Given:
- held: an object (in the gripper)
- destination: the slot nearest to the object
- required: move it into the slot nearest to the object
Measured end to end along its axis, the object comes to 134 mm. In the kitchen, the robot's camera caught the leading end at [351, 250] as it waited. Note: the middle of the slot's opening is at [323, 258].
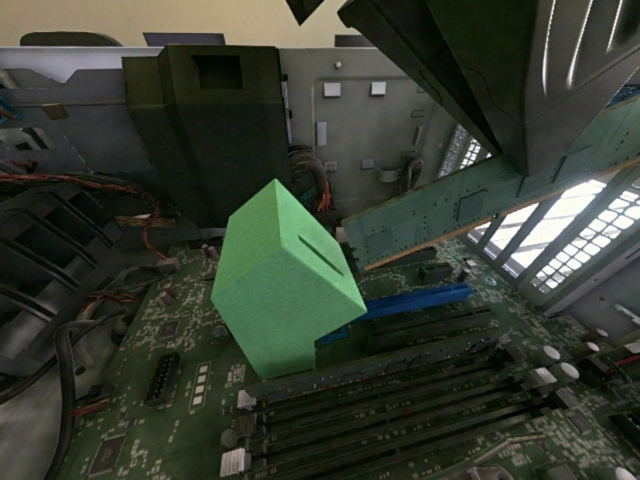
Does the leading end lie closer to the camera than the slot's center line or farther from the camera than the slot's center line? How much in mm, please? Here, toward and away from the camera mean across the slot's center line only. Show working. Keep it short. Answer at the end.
Leading end at [351, 250], slot at [323, 258]
Gap along the axis ≈ 10.6 mm
Pushed straight in, it lands at [329, 264]
Its miss has a component of 1.8 px farther from the camera
Scale that way ≈ 0.7 px/mm
Offset = 1.8 / 0.7 = 2.6 mm
Final answer: 2.6 mm farther
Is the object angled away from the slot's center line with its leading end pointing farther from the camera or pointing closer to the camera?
closer
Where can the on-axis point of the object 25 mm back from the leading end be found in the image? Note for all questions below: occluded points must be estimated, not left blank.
[411, 225]
